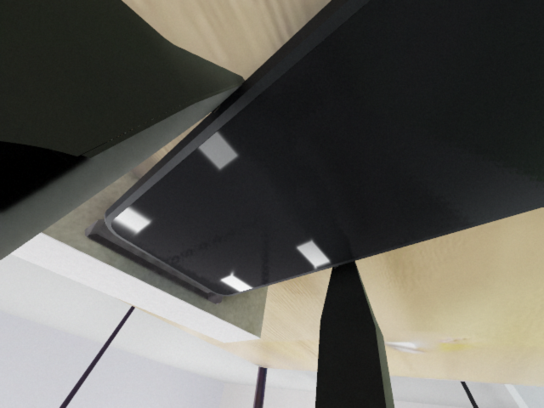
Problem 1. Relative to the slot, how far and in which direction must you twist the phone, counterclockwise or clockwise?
Twist it 2° clockwise.

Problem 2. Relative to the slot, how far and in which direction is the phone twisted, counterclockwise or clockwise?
It's twisted 2° counterclockwise.

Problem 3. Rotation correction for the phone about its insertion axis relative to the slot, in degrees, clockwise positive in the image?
+2

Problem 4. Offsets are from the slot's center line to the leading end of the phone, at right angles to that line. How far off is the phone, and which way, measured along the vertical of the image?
1.6 mm toward the top

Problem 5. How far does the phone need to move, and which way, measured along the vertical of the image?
1.6 mm toward the bottom

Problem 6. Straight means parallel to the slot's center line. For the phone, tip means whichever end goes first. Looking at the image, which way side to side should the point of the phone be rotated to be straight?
Right

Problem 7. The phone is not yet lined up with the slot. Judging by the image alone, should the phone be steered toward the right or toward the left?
Toward the left

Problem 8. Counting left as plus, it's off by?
-1.0 mm

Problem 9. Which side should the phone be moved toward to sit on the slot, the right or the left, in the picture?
left
